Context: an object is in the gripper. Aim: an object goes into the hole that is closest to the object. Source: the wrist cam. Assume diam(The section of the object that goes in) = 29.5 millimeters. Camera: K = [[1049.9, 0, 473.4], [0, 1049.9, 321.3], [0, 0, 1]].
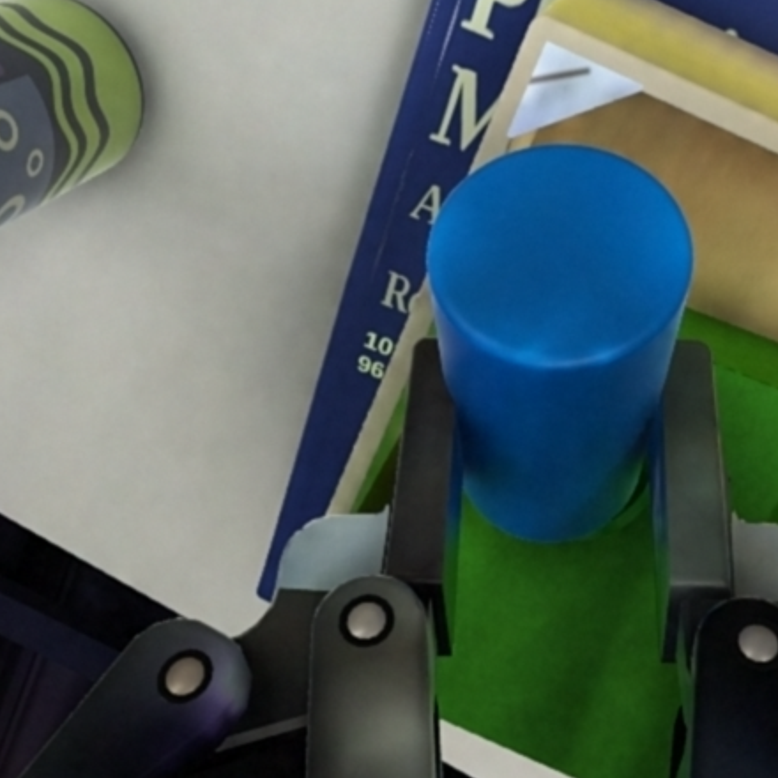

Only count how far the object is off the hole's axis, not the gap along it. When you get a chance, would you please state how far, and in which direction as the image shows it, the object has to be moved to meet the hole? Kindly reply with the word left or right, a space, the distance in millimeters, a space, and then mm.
right 4 mm
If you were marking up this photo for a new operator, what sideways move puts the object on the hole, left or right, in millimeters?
Right, 4 mm
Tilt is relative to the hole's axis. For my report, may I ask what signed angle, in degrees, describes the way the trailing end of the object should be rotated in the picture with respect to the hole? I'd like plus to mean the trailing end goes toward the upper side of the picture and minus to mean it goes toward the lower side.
-26°
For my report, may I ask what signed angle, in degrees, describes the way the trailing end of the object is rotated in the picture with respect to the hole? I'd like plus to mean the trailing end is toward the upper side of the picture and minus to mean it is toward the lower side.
+26°
